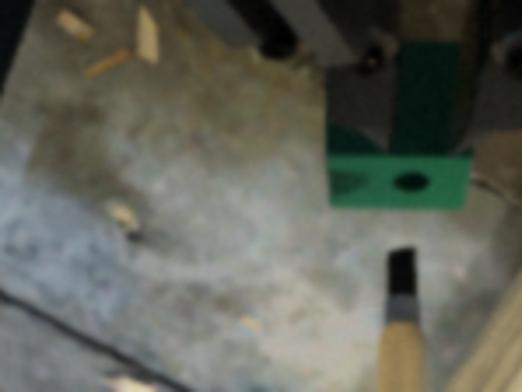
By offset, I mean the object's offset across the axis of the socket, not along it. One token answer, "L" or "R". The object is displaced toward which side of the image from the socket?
L
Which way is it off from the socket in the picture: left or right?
Left
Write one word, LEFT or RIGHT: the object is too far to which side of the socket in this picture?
LEFT
